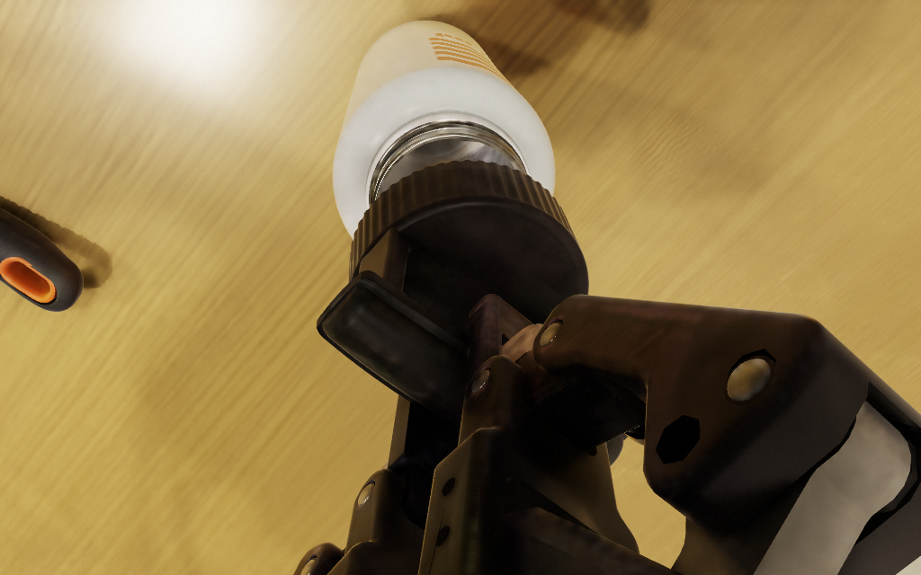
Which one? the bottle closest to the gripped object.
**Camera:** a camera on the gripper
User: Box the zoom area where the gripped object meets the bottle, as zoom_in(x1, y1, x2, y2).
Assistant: zoom_in(310, 60, 700, 450)
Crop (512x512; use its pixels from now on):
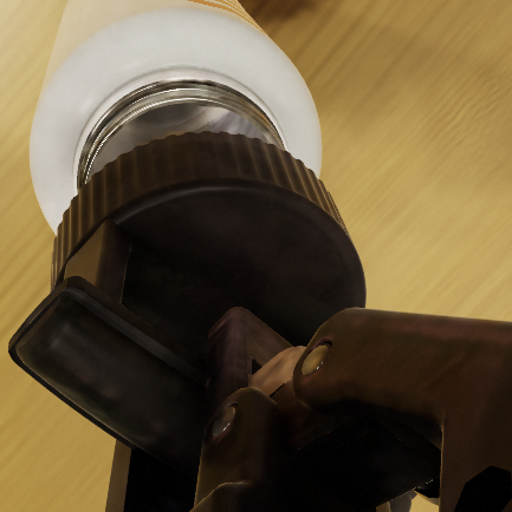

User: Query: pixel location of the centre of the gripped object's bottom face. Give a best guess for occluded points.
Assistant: x=199, y=262

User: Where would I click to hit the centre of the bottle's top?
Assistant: x=188, y=202

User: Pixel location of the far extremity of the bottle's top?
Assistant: x=207, y=297

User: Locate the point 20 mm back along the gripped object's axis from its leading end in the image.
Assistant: x=209, y=313

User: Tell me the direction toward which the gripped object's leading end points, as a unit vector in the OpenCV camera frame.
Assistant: [-0.11, -0.59, 0.80]

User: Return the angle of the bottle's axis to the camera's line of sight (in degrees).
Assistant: 20.3 degrees

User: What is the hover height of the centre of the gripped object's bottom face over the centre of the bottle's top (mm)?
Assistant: 41.0 mm

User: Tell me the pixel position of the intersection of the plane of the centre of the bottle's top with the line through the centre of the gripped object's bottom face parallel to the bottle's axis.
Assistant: x=187, y=202

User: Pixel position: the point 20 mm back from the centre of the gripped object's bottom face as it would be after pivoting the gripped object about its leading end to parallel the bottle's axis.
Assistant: x=206, y=299

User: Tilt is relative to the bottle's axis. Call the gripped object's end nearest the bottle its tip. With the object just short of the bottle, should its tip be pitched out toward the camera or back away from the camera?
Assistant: Back away from the camera

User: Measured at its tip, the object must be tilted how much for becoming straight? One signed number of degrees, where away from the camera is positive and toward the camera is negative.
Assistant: +10.5°

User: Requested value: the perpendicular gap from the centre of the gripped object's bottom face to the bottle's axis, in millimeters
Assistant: 0.3 mm
